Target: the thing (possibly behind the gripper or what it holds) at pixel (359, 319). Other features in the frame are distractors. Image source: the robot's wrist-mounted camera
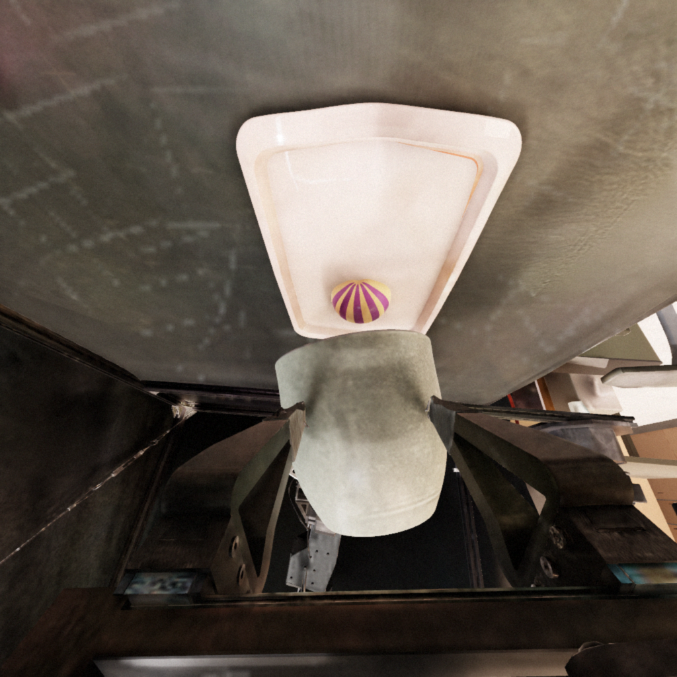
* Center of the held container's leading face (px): (353, 356)
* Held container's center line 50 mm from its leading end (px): (363, 419)
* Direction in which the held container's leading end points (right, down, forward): [-0.14, -0.94, 0.32]
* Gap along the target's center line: 39 mm
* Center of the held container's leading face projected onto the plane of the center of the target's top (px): (355, 318)
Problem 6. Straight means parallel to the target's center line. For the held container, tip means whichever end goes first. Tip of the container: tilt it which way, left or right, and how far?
13° to the right
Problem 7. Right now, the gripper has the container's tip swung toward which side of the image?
Left
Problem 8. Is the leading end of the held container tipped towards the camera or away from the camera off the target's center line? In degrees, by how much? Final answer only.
Towards, 12 degrees
